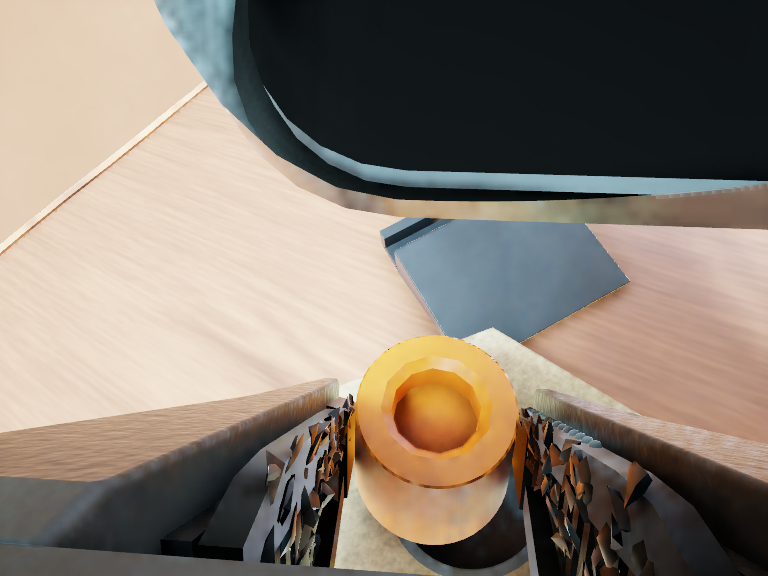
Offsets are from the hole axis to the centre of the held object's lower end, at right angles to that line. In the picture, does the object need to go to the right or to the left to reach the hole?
It needs to go to the right.
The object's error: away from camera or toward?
Away from the camera.
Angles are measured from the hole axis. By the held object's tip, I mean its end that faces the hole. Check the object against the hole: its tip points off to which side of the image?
Left
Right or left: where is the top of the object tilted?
right
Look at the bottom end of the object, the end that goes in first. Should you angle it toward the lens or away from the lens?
toward
